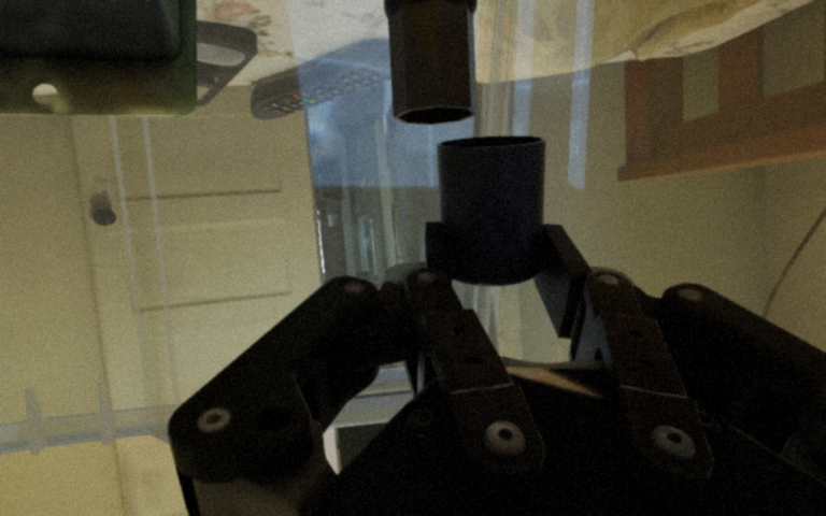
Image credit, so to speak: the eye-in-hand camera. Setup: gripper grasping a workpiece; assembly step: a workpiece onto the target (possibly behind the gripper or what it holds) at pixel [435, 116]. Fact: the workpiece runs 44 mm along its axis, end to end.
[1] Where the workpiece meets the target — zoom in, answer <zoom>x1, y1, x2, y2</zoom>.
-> <zoom>340, 30, 670, 360</zoom>
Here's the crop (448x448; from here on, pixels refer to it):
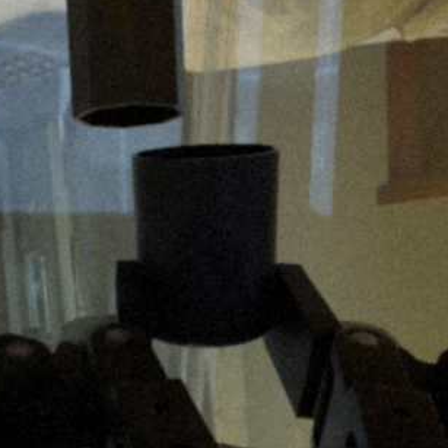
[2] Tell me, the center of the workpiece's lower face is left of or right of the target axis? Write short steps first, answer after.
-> Leading end at (204, 151), target at (129, 116)
Gap along the axis ≈ 11.5 mm
Pushed straight on, it lands at (202, 101)
Its miss has a component of 72.7 px right
Scale that way ≈ 4.13 px/mm
Offset = 72.7 / 4.13 = 17.6 mm
=> Right
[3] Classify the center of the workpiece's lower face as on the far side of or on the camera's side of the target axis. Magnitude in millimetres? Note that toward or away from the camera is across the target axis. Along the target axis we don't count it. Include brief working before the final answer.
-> Leading end at (204, 151), target at (129, 116)
Gap along the axis ≈ 11.5 mm
Pushed straight on, it lands at (202, 101)
Its miss has a component of 9.5 px towards the camera
Scale that way ≈ 0.91 px/mm
Offset = 9.5 / 0.91 = 10.4 mm
=> Camera's side, 10.4 mm
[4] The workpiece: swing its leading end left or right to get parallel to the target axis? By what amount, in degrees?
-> Left, 1 degree
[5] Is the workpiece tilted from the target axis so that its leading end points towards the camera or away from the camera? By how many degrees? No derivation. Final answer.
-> Towards, 14 degrees
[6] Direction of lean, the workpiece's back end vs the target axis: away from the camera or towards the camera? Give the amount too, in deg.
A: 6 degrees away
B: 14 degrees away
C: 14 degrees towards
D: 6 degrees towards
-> B
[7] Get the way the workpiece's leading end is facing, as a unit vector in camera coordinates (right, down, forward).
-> [-0.06, -0.95, -0.32]
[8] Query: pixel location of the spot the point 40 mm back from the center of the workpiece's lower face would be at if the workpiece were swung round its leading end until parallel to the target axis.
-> (211, 319)
